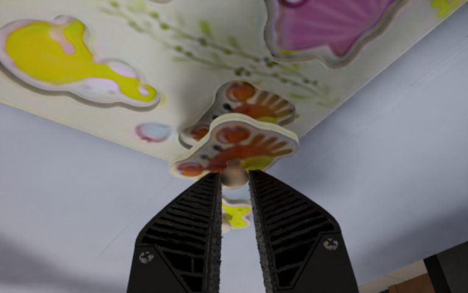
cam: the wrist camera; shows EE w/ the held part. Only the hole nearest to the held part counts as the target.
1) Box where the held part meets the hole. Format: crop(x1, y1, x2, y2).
crop(150, 0, 400, 250)
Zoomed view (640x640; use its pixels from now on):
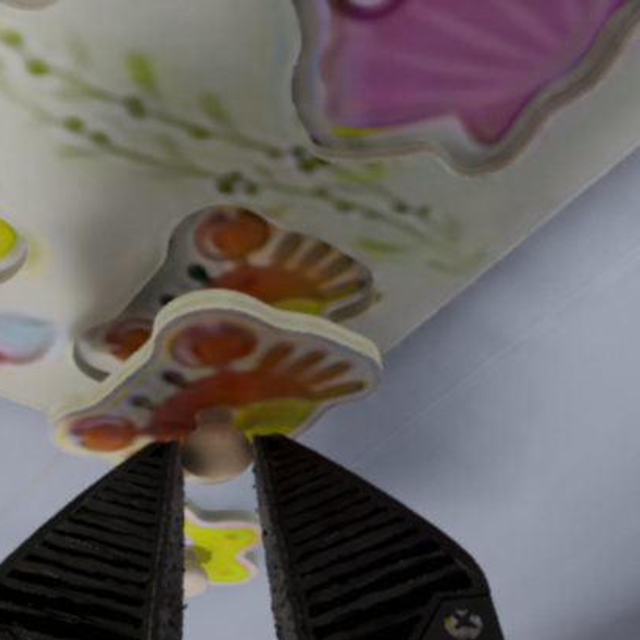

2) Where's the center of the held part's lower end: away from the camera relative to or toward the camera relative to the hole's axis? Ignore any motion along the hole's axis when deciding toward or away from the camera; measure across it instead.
toward

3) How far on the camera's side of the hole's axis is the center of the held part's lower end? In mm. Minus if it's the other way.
7

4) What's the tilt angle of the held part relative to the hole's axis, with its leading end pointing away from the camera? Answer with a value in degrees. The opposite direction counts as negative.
-8

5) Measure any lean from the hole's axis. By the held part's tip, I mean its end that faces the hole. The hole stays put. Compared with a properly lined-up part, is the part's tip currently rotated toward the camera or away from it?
The tip is rotated 8° toward the camera.
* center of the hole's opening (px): [218, 326]
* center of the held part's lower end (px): [206, 392]
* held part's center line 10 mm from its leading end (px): [209, 440]
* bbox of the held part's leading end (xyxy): [50, 288, 380, 469]
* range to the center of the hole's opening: 19.8 cm
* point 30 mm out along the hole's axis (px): [225, 445]
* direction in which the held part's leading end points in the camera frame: [-0.05, -0.85, 0.52]
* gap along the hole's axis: 23 mm
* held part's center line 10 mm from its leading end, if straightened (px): [208, 436]
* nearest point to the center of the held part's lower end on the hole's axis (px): [223, 415]
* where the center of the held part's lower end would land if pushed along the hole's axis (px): [202, 302]
